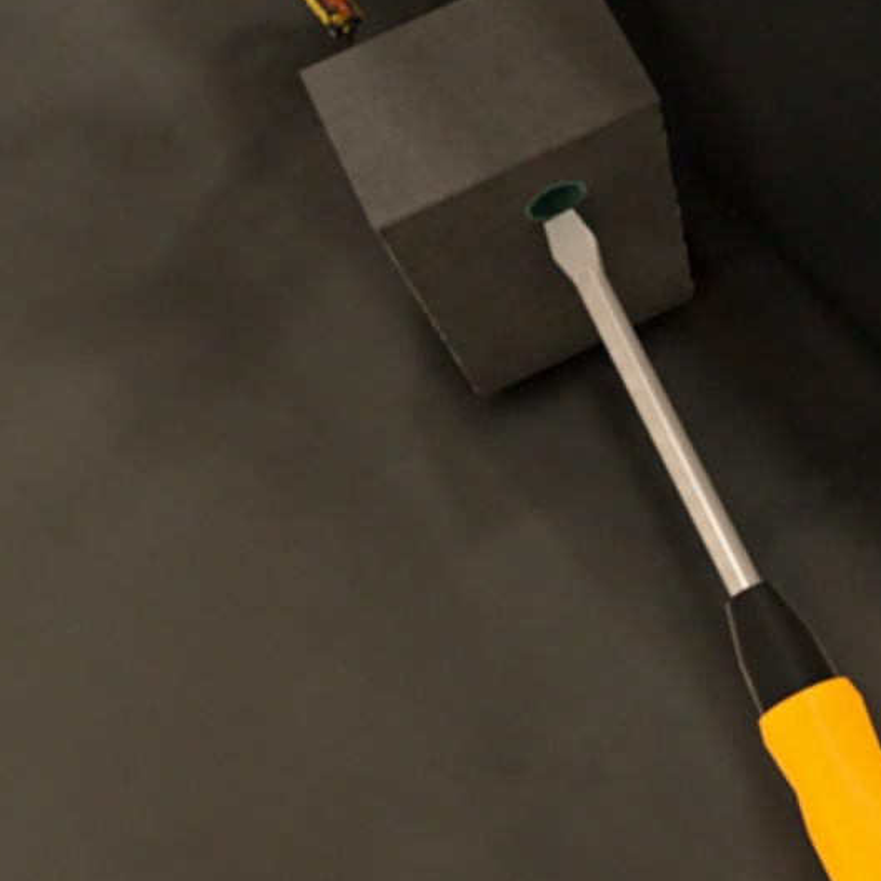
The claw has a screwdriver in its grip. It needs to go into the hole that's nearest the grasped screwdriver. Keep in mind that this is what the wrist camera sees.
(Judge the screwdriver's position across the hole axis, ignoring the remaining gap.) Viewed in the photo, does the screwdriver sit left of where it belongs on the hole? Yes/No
Yes
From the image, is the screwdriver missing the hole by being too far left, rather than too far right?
Yes
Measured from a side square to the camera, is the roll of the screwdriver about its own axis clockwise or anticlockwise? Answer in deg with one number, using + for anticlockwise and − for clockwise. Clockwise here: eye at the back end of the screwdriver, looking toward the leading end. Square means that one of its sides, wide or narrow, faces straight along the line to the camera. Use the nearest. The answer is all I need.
2
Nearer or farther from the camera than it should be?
farther
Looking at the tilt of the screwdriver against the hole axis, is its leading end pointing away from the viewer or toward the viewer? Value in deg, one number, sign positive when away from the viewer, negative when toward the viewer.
2
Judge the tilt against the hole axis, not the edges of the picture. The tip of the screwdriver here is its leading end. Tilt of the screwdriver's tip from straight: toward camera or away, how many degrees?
Away, 2°
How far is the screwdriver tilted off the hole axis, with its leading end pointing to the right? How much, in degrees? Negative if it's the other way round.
1
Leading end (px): (558, 217)
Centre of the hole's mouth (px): (556, 200)
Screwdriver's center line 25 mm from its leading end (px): (619, 336)
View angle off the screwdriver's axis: 54 deg
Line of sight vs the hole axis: 54 deg
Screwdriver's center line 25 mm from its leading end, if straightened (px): (622, 337)
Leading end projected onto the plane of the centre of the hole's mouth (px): (554, 208)
